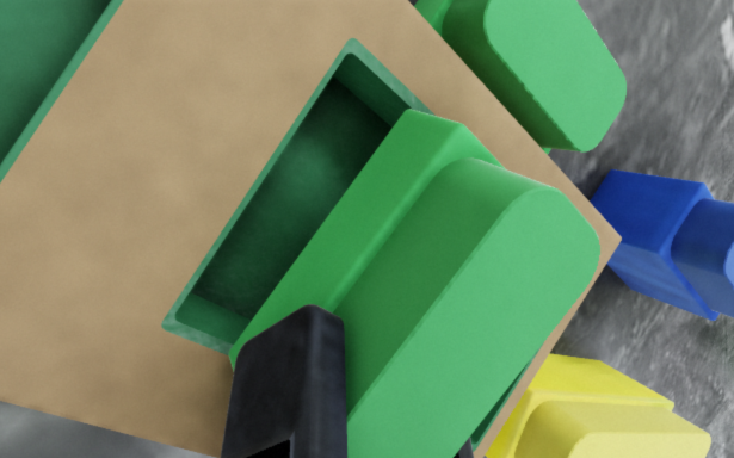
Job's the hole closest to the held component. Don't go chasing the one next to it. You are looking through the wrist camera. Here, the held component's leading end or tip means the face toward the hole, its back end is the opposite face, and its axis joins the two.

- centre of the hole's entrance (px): [323, 223]
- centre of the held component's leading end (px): [367, 265]
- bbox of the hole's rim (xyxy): [171, 49, 450, 372]
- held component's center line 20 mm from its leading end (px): [413, 312]
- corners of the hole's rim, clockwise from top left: [349, 49], [450, 143], [301, 372], [171, 319]
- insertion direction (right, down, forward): [-0.43, -0.26, 0.86]
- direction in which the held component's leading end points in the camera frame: [-0.42, -0.38, 0.82]
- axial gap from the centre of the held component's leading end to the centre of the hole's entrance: 4.4 mm
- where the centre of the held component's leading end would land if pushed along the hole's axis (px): [359, 259]
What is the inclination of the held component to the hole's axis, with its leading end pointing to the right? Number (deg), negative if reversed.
0
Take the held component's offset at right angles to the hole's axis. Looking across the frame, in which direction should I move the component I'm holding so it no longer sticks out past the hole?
To the left.
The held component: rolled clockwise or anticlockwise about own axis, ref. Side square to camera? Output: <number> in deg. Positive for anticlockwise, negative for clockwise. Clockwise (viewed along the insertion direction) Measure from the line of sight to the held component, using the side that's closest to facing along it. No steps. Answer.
11
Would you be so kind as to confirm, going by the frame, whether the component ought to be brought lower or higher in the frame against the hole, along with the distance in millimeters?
Higher, 9.6 mm
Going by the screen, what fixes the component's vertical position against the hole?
Bring it higher
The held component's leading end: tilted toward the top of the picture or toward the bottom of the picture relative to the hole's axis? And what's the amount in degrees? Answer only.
up, 7°
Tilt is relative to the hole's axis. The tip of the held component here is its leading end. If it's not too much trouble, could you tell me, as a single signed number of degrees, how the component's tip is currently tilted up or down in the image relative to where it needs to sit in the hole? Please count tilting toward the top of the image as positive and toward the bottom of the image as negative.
+7°
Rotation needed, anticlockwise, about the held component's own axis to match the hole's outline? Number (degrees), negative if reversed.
0
